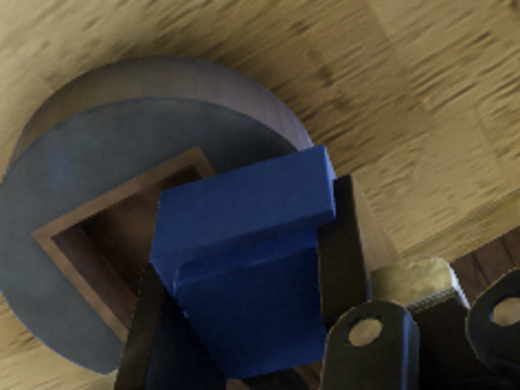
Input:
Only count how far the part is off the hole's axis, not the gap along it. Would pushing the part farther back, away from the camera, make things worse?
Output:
No
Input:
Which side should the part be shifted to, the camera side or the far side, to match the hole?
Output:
The far side, 9.1 mm.
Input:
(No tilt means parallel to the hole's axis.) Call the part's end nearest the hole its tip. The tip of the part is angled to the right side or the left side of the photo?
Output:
It is angled to the right side.
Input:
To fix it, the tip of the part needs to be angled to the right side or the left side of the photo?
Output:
It needs to be angled to the left side.
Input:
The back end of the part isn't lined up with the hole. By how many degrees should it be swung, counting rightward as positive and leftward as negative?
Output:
+5°
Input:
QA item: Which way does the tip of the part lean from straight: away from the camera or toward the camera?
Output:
The tip leans 5° toward the camera.
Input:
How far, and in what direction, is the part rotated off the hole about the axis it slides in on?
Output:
8 degrees clockwise
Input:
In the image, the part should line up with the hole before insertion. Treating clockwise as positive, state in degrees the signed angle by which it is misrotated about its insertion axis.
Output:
+8°
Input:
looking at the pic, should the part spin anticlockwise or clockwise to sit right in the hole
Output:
anticlockwise
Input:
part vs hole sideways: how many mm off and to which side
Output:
21.2 mm, right
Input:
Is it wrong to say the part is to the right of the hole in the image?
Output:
No
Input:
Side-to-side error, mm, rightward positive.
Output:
21.2 mm
